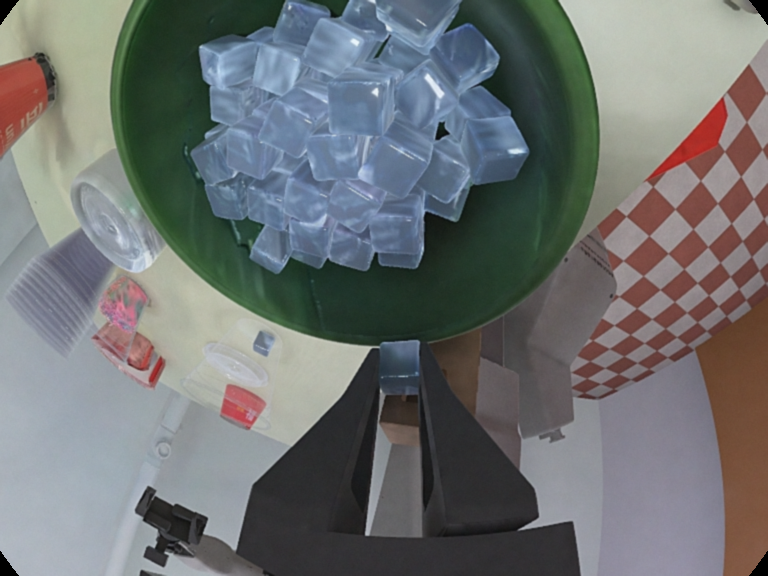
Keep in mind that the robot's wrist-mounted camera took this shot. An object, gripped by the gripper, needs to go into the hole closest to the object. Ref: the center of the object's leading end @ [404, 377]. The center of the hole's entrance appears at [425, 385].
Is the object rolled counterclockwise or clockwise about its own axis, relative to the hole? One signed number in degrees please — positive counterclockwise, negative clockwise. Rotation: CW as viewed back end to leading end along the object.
+9
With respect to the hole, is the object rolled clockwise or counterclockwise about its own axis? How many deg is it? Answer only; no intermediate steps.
9 deg counterclockwise
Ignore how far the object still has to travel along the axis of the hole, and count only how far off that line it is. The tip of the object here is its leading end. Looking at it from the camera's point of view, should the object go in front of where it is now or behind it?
front
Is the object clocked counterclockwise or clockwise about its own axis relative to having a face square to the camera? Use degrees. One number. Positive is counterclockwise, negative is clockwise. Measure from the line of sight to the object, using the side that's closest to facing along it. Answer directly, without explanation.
-18
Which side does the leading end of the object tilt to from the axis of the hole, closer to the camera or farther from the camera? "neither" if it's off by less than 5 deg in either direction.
neither
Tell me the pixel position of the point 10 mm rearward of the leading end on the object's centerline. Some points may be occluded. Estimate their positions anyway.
[401, 367]
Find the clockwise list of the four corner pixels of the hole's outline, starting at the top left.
[408, 365], [448, 369], [443, 405], [400, 401]
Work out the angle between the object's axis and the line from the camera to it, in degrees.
27
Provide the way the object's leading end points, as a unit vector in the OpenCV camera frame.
[0.20, 0.67, 0.72]
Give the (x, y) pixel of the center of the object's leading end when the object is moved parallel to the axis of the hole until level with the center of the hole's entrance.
[407, 386]
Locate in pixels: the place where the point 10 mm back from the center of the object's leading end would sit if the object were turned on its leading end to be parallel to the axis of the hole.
[402, 366]
